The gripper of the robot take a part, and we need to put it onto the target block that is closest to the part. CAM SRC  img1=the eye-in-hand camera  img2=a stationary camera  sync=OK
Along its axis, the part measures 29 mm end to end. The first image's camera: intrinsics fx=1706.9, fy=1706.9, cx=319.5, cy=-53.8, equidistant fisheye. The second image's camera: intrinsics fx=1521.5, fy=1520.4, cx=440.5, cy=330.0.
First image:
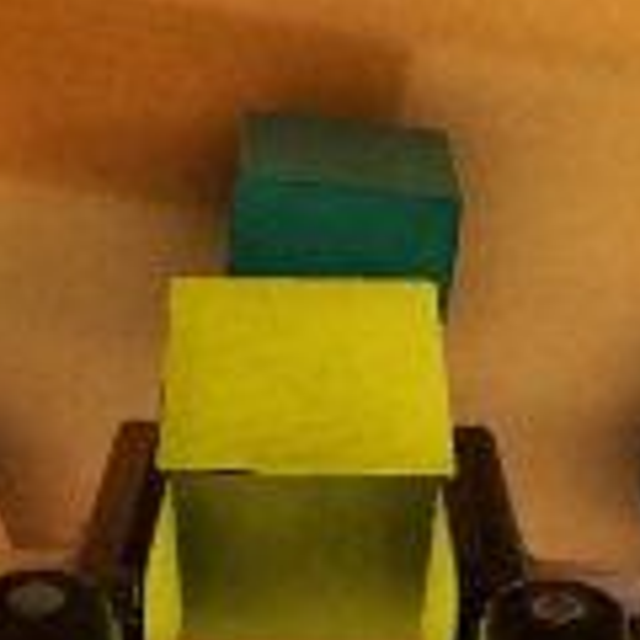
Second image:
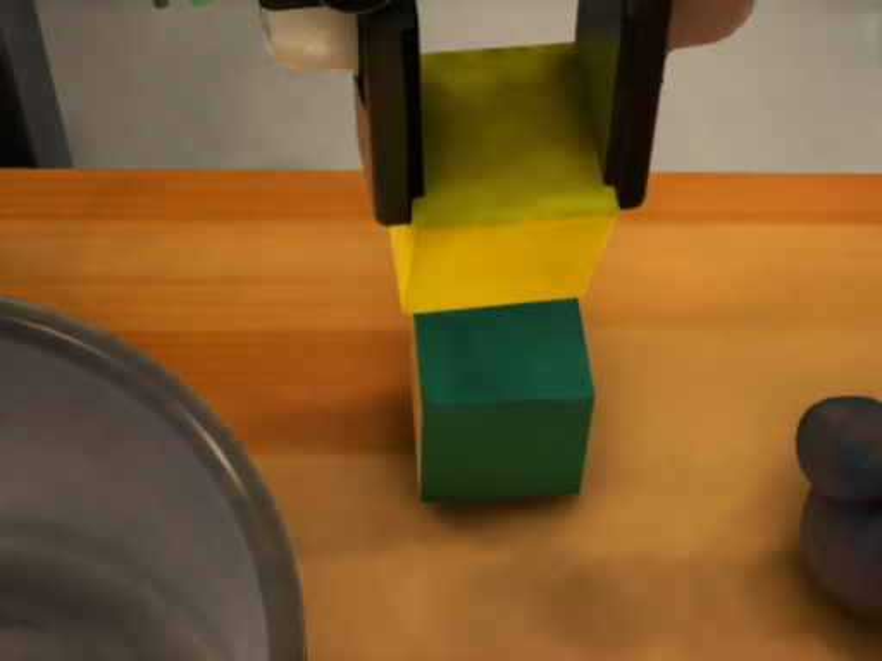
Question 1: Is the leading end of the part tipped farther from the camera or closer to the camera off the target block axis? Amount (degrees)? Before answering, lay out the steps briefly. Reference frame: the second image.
If it were straight, the part would be seen about 45° from end-on
It's seen about 28° from end-on
Its back end leans 45 - 28 = 17° closer to the camera, so its leading end points farther from the camera
Answer: farther, 17 deg
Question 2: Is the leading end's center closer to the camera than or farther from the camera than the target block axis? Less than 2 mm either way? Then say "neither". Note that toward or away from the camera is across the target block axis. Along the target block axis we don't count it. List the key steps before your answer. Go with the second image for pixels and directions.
The second image: leading end at (479, 225), target block at (500, 334)
The first image: leading end at (300, 371), target block at (336, 293)
Let g be the gap along the axis, d the offset away from the second image's camera, and s the offset to the right in the second image
s ≈ -4.6 mm
In the second image it looks 17.1 mm out along the axis: 0.65 g + 0.76 d + 0.01 s = 17.1
In the first image it looks 8.8 mm out along the axis: 0.4 g - 0.88 d + 0.26 s = 8.8
Solving: g = 25.9 mm, d = 0.4 mm
Answer: neither
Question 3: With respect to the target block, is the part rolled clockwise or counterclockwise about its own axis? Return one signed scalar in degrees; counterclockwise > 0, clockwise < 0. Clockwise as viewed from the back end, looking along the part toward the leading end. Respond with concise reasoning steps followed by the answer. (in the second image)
Across its leading end, its midline runs from (389, 233) to (567, 217)
Matched to the target block, that would run from (388, 226) to (568, 224)
So it's rolled about 5° counterclockwise
Answer: +5
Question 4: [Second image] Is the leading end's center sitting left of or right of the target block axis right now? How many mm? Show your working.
Leading end at (479, 225), target block at (500, 334)
Gap along the axis ≈ 26.0 mm
Pushed straight on, it lands at (473, 331)
Its miss has a component of 26.9 px left
Scale that way ≈ 5.8 px/mm
Offset = 26.9 / 5.8 = 4.6 mm
Answer: left, 4.6 mm
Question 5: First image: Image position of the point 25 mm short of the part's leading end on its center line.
(302, 536)
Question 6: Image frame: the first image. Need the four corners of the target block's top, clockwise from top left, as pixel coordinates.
(234, 173), (466, 199), (434, 406), (211, 382)
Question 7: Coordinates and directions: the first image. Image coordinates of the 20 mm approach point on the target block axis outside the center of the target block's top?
(338, 361)
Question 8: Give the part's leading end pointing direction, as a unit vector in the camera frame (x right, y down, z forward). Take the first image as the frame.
[-0.02, -0.49, 0.87]
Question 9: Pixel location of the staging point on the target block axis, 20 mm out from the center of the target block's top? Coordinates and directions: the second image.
(506, 254)
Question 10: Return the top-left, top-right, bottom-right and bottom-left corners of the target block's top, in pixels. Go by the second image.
(409, 275), (574, 268), (597, 397), (420, 406)
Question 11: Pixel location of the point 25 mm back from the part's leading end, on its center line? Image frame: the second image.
(499, 146)
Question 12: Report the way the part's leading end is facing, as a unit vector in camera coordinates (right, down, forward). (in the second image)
[-0.09, 0.39, 0.91]
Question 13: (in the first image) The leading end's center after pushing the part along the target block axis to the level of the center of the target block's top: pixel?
(302, 282)
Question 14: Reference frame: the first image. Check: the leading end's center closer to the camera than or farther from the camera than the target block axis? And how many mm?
closer, 1.6 mm
